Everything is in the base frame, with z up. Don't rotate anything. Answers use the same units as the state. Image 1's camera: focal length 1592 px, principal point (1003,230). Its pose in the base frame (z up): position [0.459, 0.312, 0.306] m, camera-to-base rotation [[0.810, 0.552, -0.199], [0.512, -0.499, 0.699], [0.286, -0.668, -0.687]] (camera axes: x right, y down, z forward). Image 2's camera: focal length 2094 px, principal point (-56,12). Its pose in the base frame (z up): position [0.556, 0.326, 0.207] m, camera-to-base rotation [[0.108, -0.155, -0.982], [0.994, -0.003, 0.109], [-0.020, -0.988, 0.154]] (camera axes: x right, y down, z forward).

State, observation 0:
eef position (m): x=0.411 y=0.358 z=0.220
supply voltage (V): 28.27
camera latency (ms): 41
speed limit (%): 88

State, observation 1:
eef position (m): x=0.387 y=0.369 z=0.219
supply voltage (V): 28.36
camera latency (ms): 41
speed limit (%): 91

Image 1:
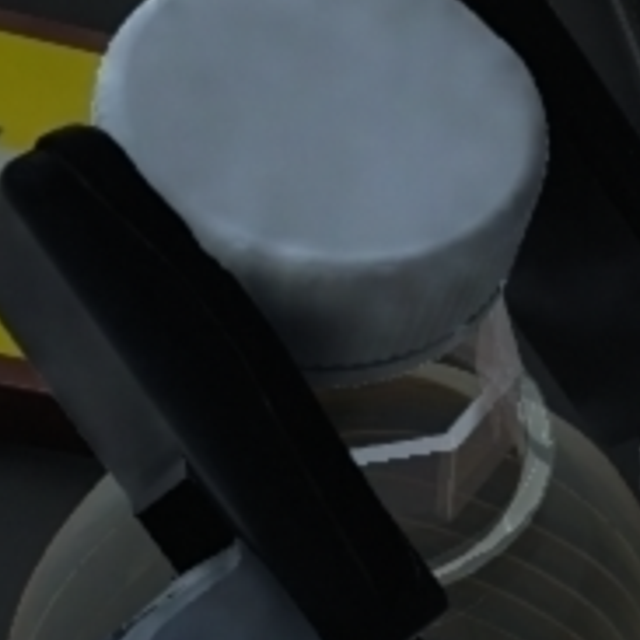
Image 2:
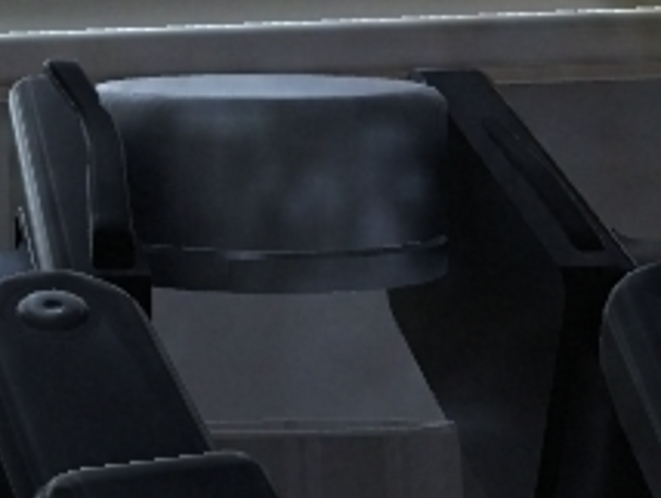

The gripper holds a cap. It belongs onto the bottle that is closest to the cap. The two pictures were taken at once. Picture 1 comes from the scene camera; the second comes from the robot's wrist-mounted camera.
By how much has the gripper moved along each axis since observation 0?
x=-0.024 y=0.011 z=-0.001

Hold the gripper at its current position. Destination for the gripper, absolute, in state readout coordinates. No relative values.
x=0.387 y=0.369 z=0.219
